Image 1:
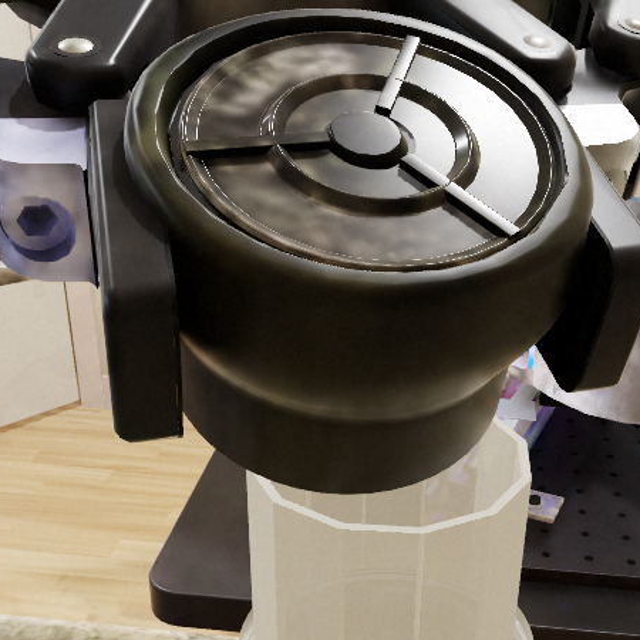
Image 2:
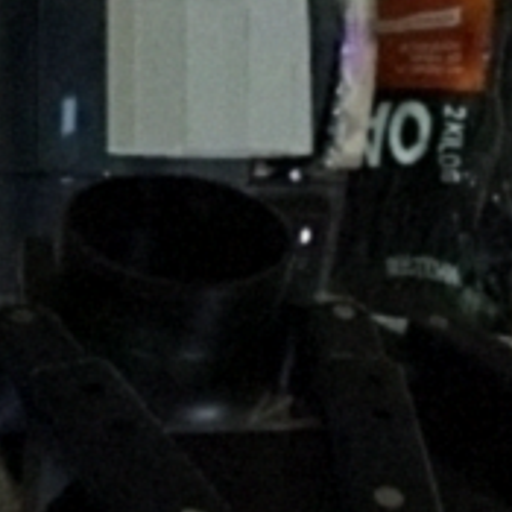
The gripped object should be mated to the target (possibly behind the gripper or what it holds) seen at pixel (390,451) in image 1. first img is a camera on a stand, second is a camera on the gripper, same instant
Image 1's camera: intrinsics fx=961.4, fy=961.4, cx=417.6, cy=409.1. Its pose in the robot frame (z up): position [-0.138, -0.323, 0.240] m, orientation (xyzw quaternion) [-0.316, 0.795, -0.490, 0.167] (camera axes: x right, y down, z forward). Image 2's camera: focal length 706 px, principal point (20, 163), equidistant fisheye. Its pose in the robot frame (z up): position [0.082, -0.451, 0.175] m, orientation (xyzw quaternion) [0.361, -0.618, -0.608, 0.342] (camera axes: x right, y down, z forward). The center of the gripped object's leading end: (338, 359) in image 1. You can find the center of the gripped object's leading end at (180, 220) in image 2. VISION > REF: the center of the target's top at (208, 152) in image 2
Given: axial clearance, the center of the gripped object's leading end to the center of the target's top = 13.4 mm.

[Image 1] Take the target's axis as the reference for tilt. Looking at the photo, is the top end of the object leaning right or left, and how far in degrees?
Right, 6°

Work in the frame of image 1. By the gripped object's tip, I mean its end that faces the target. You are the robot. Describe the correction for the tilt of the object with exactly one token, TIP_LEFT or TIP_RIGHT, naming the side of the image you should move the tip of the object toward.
TIP_RIGHT

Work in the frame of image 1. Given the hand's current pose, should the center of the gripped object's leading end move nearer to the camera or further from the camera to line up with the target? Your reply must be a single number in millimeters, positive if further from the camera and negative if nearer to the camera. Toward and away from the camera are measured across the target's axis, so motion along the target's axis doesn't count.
-3

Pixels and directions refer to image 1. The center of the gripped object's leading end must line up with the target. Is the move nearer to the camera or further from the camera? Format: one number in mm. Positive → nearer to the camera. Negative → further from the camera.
3

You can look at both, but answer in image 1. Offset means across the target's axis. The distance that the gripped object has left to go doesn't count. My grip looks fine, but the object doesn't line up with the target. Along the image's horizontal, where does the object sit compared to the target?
To the left of it.

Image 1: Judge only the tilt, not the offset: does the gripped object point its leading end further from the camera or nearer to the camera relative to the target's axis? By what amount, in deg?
25° further

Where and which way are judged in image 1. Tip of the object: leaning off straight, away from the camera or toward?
Away
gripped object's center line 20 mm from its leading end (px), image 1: (352, 257)
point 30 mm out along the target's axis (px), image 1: (397, 255)
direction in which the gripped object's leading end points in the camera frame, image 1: [-0.15, 0.60, 0.79]
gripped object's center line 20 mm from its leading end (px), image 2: (166, 305)
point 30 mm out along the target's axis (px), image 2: (204, 301)
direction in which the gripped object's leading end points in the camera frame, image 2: [0.03, -0.91, -0.41]
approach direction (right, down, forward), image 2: [0.02, -1.00, 0.03]
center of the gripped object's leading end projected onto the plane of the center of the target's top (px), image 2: (181, 151)
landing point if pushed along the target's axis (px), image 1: (338, 441)

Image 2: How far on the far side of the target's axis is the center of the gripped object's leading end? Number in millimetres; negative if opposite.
-6

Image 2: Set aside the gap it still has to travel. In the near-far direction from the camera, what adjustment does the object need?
Move it farther from the camera.
